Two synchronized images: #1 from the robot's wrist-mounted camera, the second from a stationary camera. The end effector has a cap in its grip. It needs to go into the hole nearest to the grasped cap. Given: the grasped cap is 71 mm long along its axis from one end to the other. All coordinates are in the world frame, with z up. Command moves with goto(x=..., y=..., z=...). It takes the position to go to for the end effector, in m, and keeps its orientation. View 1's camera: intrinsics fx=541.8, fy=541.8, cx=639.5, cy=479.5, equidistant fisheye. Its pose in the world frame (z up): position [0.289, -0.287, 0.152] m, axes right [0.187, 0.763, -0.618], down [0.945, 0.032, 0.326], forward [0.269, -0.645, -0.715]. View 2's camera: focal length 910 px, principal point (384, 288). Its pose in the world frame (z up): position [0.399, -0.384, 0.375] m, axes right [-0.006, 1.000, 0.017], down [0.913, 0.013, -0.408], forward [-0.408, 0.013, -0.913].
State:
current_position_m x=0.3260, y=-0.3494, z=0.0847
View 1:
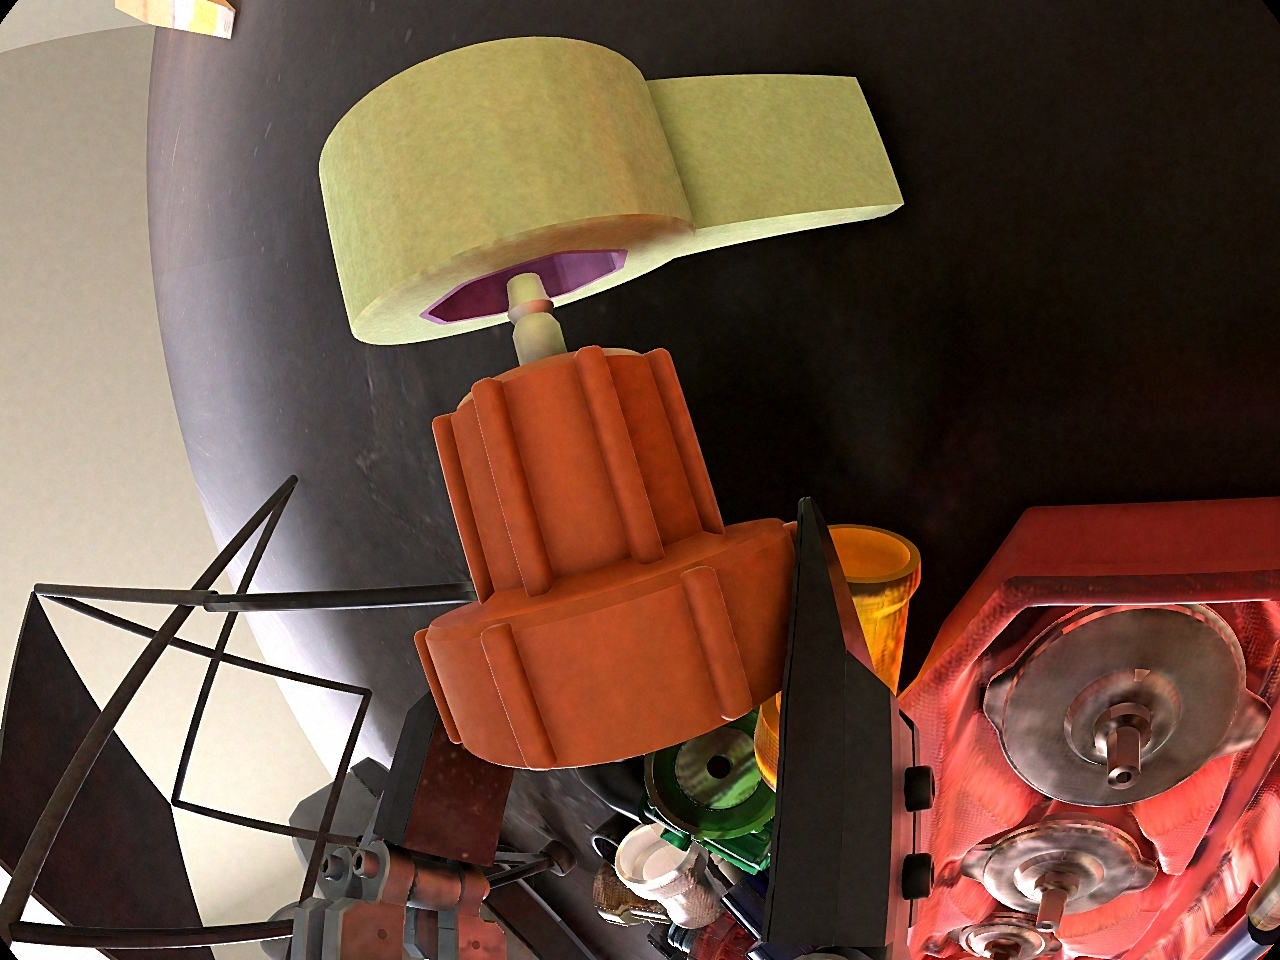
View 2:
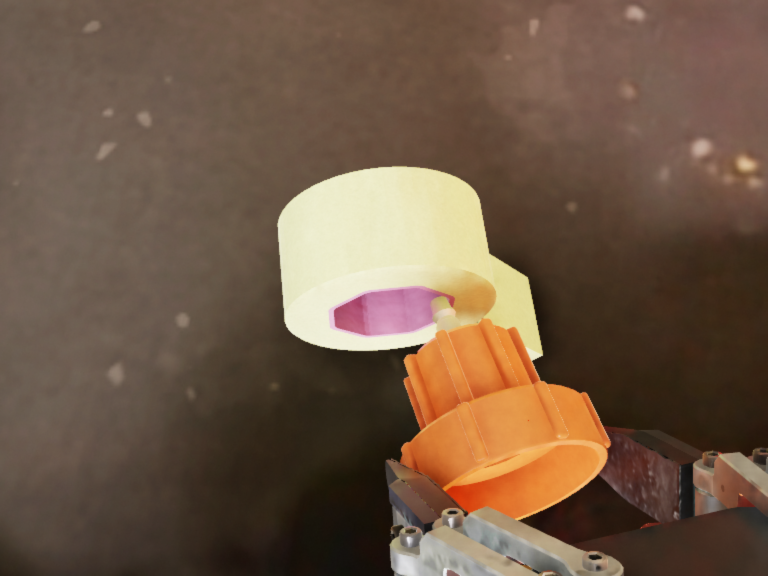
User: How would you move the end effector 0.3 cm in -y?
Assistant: goto(x=0.3260, y=-0.3524, z=0.0847)
